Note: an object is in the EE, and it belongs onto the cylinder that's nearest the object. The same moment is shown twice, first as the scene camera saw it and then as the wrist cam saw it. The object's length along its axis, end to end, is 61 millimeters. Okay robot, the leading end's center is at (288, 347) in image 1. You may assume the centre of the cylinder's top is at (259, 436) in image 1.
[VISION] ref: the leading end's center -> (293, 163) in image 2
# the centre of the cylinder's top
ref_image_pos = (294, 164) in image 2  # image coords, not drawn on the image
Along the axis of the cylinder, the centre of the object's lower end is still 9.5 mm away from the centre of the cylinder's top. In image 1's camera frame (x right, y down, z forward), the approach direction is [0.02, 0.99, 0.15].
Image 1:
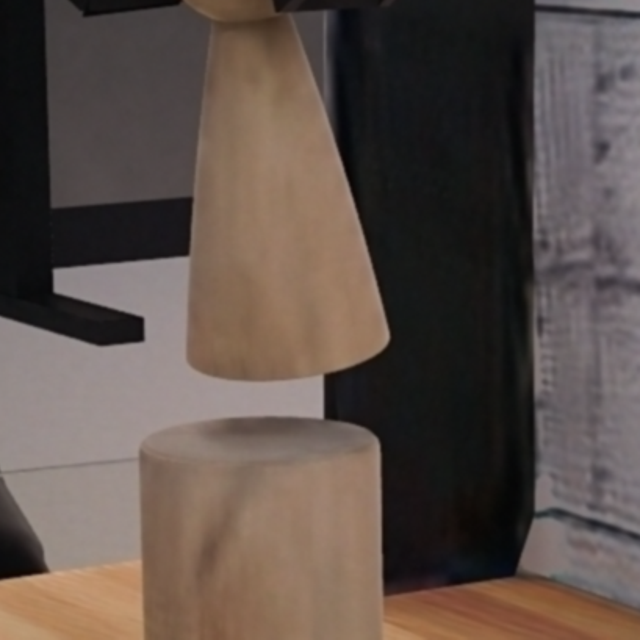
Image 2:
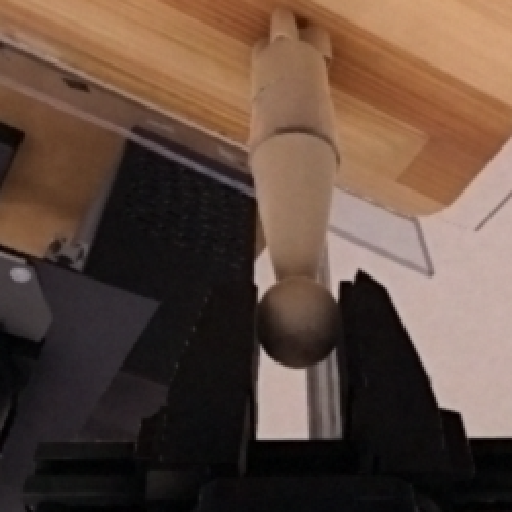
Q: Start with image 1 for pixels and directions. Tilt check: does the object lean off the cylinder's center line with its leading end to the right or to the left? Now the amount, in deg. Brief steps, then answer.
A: Leading end at (288, 347)
30 mm back along its center line: (261, 107)
If it were straight, that would be at (283, 100)
The difference has a component of 21.9 px to the left
At about 8.4 px/mm, that's 21.9 / 8.4 = 2.6 mm
Its rear end leans asin(2.6 / 30) = 5° that way, so its leading end points to the right
So: 5 degrees right

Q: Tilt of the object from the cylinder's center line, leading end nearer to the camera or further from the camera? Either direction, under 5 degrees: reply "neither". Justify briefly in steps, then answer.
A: If it were straight, the object would be seen about 81° from end-on
It's seen about 72° from end-on
Its rear end leans 81 - 72 = 9° nearer to the camera, so its leading end points further from the camera
So: Further

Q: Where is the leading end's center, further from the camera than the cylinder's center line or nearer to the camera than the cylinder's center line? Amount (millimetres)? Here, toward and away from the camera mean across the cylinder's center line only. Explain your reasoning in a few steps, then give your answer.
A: Image 1: leading end at (288, 347), cylinder at (259, 436)
Image 2: leading end at (293, 163), cylinder at (294, 164)
Let g be the gap along the axis, d the offset away from image 1's camera, and s the offset to the right in image 1
s ≈ 3.7 mm
In image 1 it looks 10.7 mm out along the axis: 0.98 g + 0.19 d = 10.7
In image 2 it looks -0.5 mm out along the axis: 0.6 g - 0.7 d - 0.39 s = -0.5
Solving: g = 9.6 mm, d = 6.9 mm
So: 6.9 mm further

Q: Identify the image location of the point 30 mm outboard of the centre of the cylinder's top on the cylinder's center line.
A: (253, 186)

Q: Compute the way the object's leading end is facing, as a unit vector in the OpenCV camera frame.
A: [0.11, 0.95, 0.29]

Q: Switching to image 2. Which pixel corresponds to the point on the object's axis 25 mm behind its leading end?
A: (295, 232)

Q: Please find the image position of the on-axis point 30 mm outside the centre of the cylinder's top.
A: (296, 231)

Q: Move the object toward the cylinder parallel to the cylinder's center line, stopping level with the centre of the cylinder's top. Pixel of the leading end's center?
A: (293, 144)

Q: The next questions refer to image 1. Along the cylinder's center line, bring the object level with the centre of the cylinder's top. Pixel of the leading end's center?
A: (289, 425)

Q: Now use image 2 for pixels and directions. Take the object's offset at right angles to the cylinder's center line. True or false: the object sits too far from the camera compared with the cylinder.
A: False

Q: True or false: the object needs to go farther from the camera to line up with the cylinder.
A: True
